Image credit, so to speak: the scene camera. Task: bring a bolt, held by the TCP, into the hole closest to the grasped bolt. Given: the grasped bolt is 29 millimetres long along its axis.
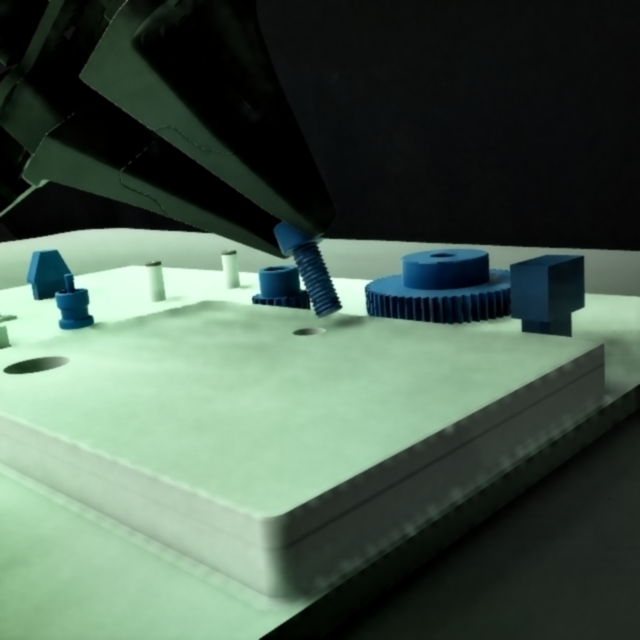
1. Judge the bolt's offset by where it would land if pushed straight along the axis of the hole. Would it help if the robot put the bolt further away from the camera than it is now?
No
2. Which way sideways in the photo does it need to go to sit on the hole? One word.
left
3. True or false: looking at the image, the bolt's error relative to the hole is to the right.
True
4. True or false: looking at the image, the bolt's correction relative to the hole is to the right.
False
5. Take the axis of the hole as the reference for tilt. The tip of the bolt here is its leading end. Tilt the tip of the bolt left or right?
Left
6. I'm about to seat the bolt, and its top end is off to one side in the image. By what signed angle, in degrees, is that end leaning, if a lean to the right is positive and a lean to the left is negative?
-17°
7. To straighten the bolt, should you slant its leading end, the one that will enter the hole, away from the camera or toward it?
away
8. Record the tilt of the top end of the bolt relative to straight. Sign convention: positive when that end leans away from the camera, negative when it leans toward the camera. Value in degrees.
19°
